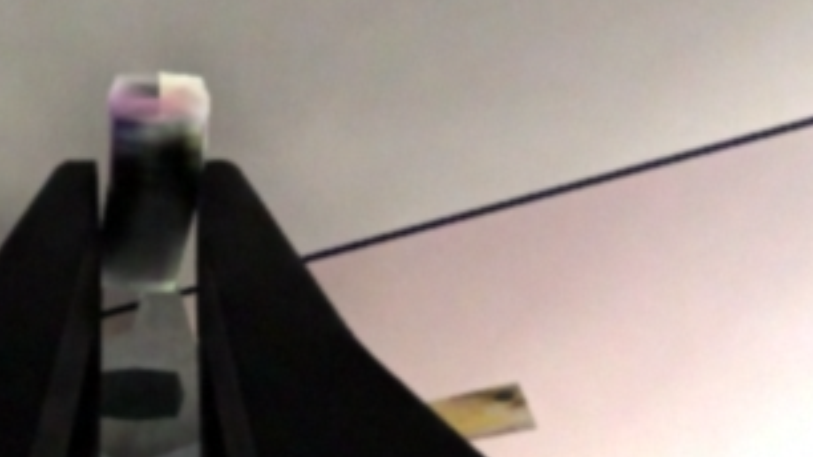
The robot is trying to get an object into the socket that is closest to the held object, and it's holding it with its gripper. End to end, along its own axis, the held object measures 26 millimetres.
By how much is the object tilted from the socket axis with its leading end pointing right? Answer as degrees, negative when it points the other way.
-3
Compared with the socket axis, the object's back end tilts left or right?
Right
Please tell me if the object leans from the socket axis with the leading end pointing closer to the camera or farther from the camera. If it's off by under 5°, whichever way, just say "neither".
Farther
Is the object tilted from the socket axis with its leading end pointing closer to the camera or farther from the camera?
Farther
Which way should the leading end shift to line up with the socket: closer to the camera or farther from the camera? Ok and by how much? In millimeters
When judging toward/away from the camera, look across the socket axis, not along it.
Closer, 7.0 mm
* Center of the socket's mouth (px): (136, 393)
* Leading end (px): (138, 269)
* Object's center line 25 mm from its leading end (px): (157, 104)
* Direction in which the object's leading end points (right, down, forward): [-0.06, 0.63, 0.77]
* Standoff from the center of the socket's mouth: 8.9 mm
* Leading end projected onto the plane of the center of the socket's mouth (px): (138, 329)
